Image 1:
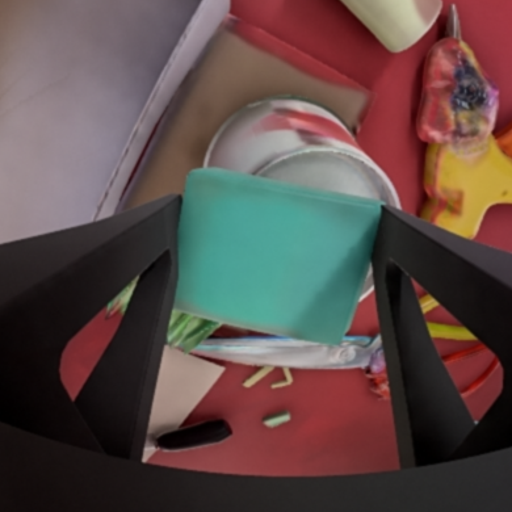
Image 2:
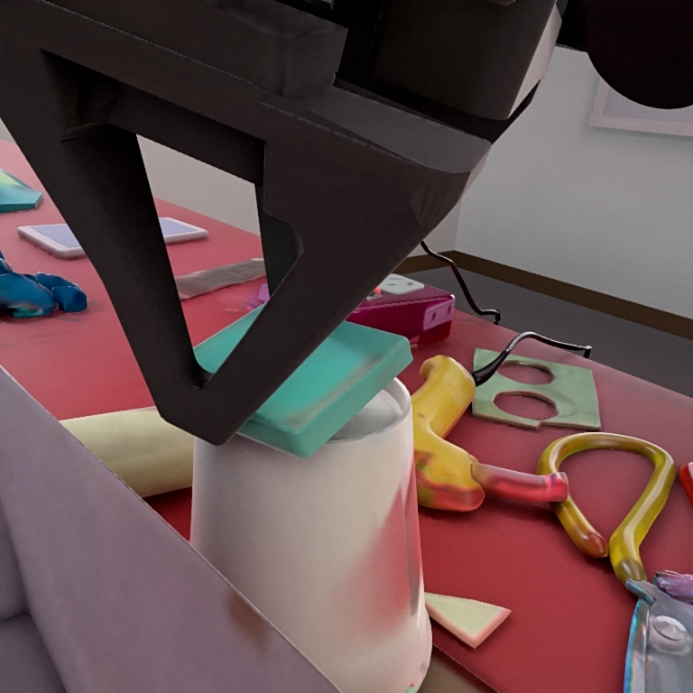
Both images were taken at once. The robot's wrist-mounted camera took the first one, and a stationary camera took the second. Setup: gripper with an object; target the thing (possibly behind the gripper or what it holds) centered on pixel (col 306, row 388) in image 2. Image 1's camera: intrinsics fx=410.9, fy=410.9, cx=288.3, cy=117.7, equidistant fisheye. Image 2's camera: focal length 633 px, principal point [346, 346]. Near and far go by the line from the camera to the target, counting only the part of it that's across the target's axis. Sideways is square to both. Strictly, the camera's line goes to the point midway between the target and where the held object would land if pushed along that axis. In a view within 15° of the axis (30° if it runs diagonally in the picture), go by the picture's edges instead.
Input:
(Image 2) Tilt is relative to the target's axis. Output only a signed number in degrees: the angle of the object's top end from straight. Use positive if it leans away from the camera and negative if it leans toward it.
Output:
-9
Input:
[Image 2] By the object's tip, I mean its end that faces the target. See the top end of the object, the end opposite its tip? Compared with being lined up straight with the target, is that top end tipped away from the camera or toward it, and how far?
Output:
Toward the camera, 9 degrees.
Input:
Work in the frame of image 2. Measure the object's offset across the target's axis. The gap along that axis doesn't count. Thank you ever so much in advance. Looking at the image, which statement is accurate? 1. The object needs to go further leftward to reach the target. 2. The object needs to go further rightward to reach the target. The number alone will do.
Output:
2
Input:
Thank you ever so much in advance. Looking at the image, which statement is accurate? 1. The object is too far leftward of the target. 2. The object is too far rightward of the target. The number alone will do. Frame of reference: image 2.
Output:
1
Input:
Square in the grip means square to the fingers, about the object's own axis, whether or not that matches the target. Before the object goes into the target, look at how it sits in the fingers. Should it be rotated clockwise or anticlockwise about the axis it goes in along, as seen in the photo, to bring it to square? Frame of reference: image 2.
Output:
It should be rotated anticlockwise.
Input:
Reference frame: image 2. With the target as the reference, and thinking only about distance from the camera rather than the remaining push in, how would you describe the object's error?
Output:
Closer to the camera than the target
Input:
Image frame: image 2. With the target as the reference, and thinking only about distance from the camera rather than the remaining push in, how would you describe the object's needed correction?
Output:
Further from the camera
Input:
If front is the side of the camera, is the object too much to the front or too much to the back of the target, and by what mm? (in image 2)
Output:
Too much to the front, 10.5 mm.
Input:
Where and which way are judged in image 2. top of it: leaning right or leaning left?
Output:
left
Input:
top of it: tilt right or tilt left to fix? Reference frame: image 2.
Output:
right
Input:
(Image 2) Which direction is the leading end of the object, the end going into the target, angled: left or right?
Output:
right
